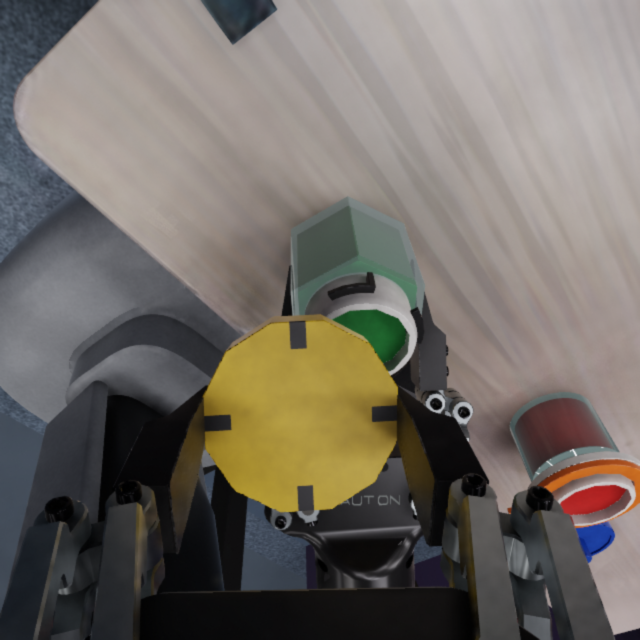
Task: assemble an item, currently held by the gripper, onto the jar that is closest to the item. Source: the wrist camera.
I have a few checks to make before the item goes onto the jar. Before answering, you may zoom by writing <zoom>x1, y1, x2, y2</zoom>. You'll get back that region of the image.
<zoom>80, 220, 440, 580</zoom>
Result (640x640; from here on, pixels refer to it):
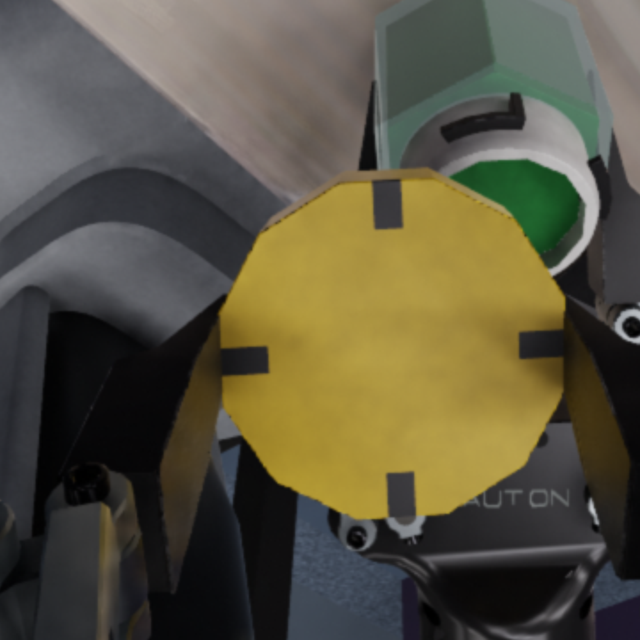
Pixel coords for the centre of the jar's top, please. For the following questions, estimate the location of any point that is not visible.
(501, 225)
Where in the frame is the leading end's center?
(393, 324)
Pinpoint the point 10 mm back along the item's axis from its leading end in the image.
(393, 339)
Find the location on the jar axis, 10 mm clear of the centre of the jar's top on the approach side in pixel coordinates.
(506, 256)
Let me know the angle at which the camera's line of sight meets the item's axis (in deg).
15.6
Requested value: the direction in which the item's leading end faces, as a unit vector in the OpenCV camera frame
[-0.05, -0.11, 0.99]
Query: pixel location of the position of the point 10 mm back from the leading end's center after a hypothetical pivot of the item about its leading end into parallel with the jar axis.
(393, 365)
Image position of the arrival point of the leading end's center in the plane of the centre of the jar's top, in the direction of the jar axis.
(391, 212)
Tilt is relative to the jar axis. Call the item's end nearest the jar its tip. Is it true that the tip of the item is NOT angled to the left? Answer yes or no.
no
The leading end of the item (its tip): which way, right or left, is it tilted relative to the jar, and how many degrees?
Left, 3.5°
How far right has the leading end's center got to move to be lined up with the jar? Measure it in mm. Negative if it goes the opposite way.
24
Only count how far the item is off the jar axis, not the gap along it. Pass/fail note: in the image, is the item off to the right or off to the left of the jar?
Off to the left
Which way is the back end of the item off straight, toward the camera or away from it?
Toward the camera, by 32.8°.
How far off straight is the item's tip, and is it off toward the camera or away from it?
32.8°, away from the camera
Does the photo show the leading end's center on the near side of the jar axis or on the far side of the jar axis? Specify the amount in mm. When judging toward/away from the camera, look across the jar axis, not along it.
7 mm to the near side
